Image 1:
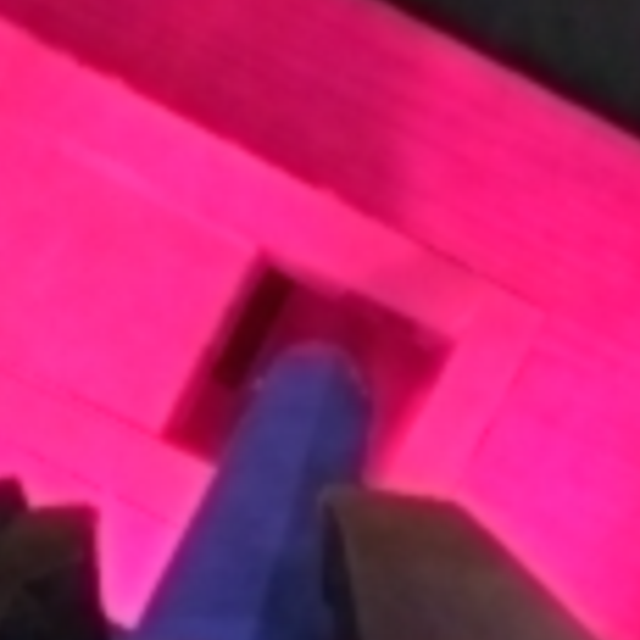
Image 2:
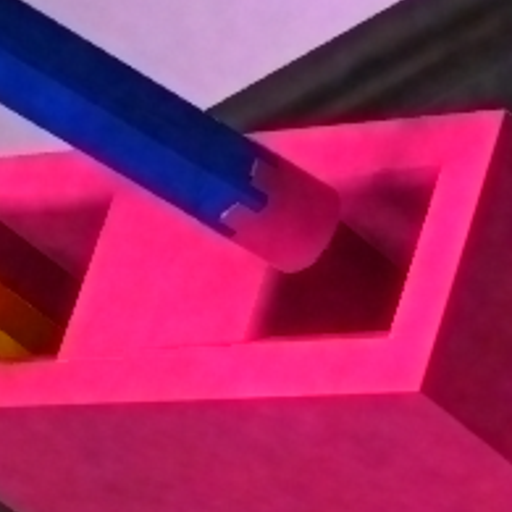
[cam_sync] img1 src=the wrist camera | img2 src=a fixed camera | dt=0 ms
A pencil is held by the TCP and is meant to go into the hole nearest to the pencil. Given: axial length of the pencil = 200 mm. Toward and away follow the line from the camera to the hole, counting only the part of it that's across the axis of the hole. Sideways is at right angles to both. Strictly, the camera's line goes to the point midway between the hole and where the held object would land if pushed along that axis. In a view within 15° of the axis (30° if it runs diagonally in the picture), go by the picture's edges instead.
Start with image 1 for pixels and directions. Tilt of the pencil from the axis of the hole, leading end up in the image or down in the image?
Down

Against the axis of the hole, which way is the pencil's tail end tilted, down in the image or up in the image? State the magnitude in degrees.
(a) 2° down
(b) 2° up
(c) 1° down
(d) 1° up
b

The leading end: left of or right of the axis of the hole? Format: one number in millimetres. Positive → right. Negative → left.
0.0

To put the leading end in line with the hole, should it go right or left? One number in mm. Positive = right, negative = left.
0.0

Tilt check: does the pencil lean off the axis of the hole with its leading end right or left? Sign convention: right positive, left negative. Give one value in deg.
10

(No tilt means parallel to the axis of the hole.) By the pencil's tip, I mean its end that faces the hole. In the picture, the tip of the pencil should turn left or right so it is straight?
left
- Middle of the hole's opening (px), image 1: (307, 390)
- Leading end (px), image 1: (314, 397)
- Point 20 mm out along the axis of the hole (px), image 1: (337, 420)
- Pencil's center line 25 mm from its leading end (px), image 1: (305, 424)
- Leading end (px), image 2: (313, 232)
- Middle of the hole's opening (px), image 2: (341, 255)
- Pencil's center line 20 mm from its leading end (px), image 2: (174, 149)
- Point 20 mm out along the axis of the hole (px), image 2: (227, 163)
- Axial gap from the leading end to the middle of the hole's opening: 5.1 mm
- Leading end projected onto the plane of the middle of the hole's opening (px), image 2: (341, 255)
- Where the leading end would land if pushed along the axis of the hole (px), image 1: (306, 390)

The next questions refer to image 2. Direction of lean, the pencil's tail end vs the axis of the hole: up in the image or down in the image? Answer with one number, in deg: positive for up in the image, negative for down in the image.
-7

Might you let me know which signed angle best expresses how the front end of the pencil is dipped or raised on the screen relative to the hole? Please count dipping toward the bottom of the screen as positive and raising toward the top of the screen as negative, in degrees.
-7°
